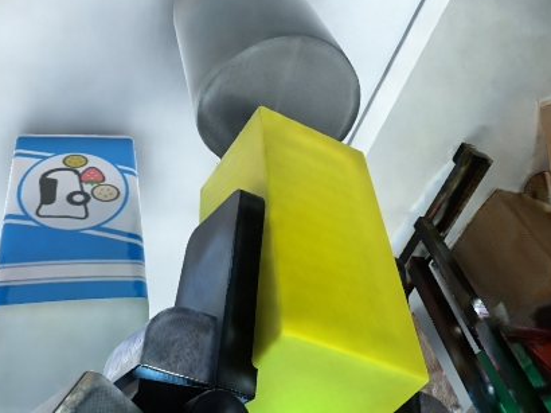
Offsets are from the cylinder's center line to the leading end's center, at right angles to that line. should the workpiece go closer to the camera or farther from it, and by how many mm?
closer to the camera, 4.9 mm

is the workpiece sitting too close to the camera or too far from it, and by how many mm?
too far from the camera, 4.9 mm

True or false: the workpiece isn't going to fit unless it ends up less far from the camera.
True

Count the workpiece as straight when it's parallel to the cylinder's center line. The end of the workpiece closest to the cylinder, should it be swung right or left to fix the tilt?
It should be swung left.

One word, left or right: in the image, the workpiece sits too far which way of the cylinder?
left

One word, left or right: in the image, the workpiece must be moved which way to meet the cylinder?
right

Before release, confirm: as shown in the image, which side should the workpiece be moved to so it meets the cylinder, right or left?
Right

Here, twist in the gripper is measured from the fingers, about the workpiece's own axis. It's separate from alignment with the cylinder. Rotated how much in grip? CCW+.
+2°
